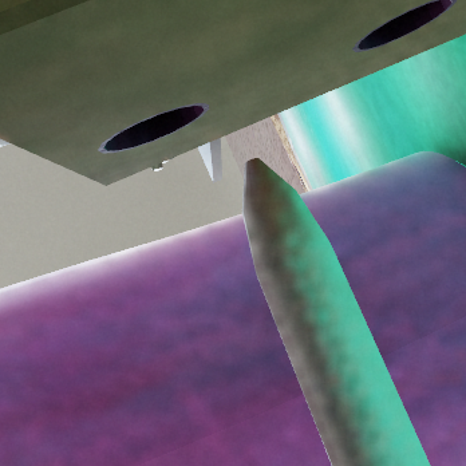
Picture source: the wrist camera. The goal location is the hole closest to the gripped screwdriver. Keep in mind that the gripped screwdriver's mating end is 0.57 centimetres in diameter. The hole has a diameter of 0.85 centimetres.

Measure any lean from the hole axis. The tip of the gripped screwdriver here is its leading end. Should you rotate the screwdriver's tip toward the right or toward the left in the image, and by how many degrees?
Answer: Toward the left, 2°
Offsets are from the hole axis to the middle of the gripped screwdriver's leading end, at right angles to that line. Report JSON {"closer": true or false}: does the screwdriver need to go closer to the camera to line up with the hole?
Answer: {"closer": false}
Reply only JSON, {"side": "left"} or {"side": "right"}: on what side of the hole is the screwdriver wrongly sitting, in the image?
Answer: {"side": "right"}
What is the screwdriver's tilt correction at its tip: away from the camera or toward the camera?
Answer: The tip needs 13° toward the camera.
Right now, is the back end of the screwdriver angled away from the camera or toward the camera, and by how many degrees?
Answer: Toward the camera, 13 degrees
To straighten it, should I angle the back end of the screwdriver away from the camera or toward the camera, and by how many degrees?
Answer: Away from the camera, 13 degrees
